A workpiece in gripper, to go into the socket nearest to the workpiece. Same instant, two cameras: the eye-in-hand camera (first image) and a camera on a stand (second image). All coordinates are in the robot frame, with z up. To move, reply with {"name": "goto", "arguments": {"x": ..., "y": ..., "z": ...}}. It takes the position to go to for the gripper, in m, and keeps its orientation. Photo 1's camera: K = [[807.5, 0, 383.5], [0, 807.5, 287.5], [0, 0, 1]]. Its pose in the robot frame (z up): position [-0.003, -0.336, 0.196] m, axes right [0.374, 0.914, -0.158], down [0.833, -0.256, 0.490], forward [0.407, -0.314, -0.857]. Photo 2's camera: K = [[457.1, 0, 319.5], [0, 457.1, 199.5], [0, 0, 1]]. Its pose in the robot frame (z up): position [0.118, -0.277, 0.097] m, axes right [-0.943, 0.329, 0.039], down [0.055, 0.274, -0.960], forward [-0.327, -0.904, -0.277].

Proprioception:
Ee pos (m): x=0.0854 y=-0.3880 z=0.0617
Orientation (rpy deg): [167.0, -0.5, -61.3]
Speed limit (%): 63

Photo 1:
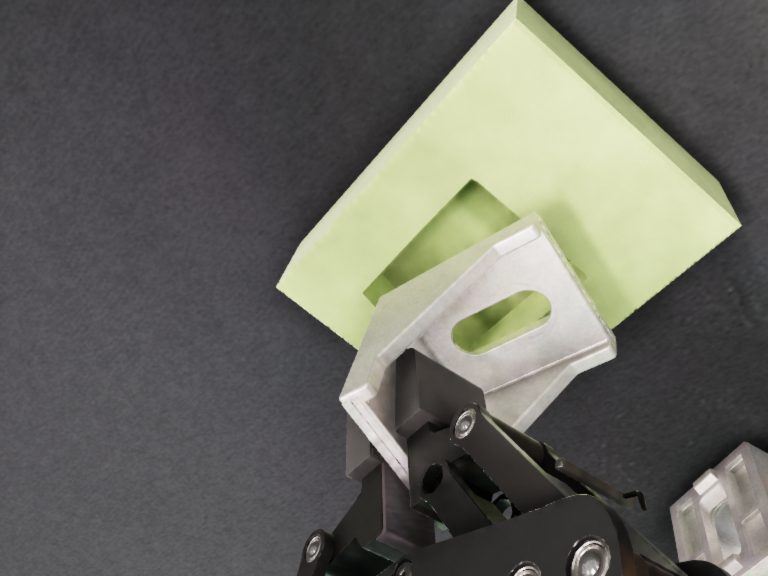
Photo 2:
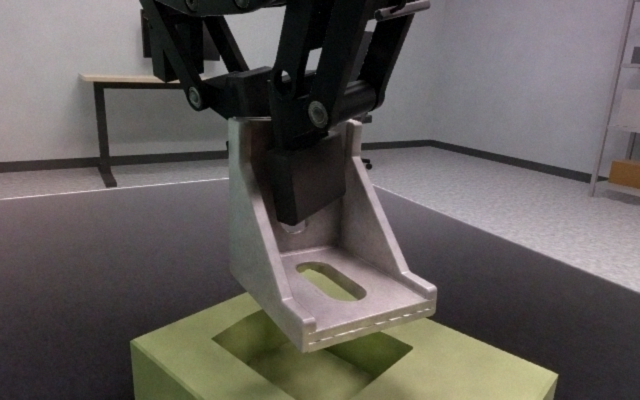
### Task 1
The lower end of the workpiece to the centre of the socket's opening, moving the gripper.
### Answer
{"name": "goto", "arguments": {"x": 0.0860, "y": -0.3953, "z": 0.0454}}
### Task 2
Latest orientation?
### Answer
[167.0, -0.5, -61.3]
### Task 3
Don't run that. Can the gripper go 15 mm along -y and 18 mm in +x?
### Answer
{"name": "goto", "arguments": {"x": 0.1034, "y": -0.4030, "z": 0.0617}}
